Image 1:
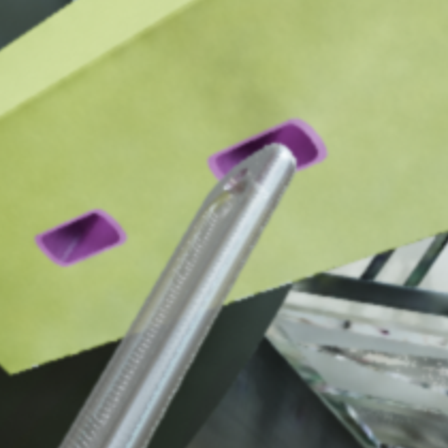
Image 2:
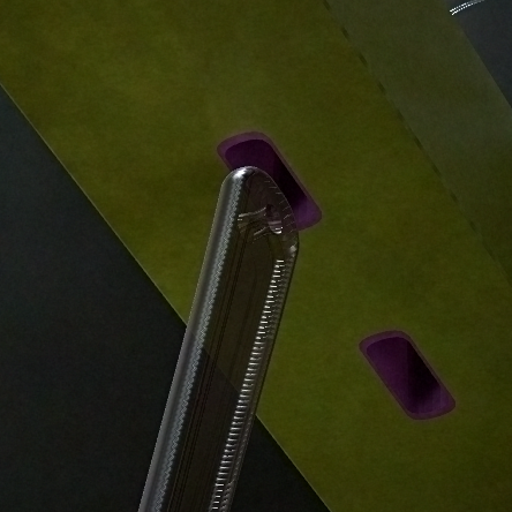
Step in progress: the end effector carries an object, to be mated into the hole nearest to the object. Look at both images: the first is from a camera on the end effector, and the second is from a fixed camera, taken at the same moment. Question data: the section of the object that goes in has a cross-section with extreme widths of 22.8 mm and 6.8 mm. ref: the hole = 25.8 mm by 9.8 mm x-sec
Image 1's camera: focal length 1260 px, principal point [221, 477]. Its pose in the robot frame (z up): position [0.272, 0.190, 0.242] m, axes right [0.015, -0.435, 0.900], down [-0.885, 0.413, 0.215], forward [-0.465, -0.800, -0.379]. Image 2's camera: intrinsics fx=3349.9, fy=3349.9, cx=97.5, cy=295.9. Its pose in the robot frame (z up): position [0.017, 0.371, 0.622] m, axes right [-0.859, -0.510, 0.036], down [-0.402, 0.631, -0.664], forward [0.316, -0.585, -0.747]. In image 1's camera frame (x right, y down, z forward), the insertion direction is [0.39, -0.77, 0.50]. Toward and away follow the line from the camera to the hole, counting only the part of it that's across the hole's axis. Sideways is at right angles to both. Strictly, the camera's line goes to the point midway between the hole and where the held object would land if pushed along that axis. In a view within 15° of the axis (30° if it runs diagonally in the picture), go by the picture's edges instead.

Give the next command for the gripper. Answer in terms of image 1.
Tilt the object's rear end 10 degrees away from the viewer, pivoting on its leading end. Turn it 4 degrees clockwise, as seen from its rear end. Then guide it straight in.
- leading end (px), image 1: [263, 162]
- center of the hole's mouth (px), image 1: [265, 157]
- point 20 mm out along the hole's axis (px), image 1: [228, 221]
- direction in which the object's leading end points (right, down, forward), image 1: [0.33, -0.69, 0.64]
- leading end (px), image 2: [267, 189]
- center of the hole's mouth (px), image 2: [270, 183]
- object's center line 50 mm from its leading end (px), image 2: [223, 357]
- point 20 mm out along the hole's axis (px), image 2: [267, 256]
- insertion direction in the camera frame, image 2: [0.06, -0.74, 0.66]
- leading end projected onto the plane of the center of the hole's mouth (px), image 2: [267, 181]
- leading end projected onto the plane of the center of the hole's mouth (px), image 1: [266, 156]
